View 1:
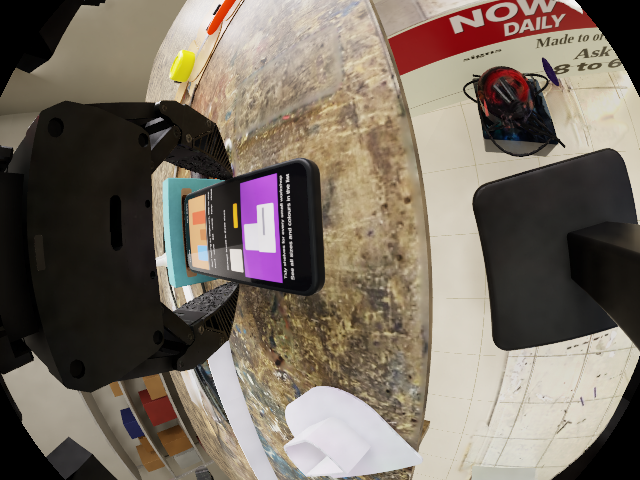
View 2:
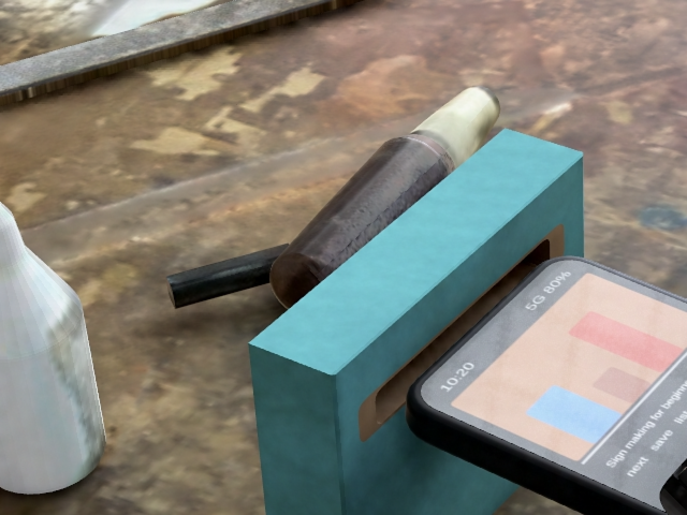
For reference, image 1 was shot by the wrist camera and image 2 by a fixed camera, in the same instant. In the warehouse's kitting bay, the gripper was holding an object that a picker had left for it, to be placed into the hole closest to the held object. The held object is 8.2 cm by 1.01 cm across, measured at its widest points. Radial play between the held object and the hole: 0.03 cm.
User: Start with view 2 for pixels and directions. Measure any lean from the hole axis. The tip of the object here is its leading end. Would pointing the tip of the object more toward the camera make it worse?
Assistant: Yes

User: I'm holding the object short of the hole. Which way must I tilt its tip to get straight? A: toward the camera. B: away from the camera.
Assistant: B

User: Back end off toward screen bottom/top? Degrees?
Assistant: Toward screen bottom, 3°
